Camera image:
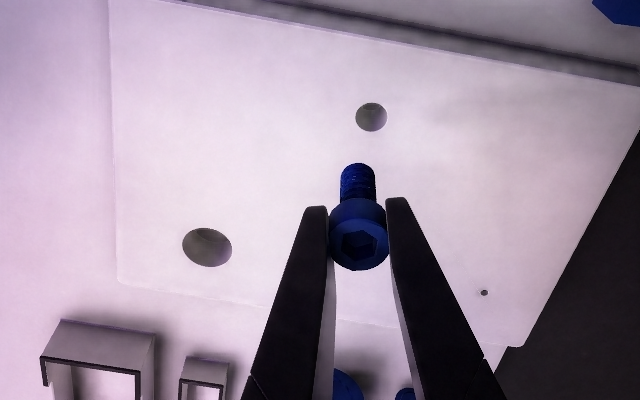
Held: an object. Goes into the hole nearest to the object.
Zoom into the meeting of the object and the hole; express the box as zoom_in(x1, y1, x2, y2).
zoom_in(220, 40, 510, 330)
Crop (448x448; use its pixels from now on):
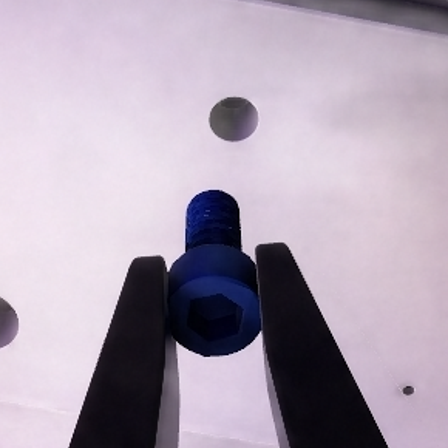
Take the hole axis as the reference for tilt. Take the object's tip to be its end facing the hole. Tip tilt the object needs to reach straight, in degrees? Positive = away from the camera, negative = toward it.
-4°
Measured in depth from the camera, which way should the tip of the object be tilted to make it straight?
Toward the camera
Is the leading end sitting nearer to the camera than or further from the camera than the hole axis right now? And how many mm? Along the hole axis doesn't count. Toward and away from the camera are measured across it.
nearer, 2.5 mm
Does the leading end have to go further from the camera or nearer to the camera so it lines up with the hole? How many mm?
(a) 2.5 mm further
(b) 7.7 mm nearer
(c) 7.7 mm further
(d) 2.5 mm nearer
a
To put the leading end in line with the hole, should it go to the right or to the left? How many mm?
right, 3.8 mm
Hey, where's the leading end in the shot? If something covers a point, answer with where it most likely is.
(212, 211)
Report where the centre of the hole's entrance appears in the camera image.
(234, 119)
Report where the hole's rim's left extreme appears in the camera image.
(209, 120)
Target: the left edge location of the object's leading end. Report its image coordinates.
(185, 212)
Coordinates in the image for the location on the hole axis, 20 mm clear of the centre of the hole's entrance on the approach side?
(236, 173)
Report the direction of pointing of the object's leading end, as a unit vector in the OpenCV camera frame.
[0.05, -0.51, 0.86]
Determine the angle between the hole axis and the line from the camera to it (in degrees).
27°
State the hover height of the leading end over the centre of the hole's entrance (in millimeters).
35.7 mm
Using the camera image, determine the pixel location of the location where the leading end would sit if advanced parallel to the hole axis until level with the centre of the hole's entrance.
(213, 108)
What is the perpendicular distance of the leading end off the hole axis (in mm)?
4.6 mm
